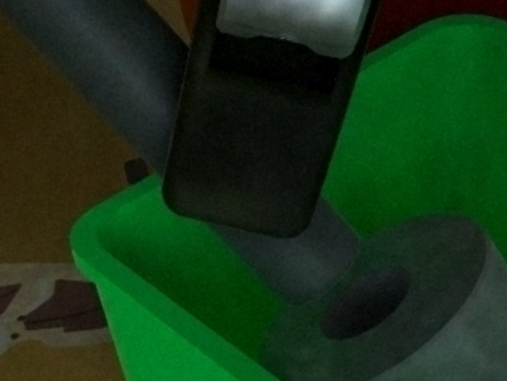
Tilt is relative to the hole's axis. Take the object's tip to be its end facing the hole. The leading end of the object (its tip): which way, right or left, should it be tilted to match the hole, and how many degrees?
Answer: Left, 5°
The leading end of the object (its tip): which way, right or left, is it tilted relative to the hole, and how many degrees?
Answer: Right, 5°
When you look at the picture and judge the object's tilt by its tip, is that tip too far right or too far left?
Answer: The tip is too far right.
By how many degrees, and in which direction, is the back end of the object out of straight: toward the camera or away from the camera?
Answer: 5°, away from the camera
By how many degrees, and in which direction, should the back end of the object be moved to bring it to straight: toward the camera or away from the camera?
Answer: 5°, toward the camera
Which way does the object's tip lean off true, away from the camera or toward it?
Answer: Toward
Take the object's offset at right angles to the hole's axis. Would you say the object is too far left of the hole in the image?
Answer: Yes
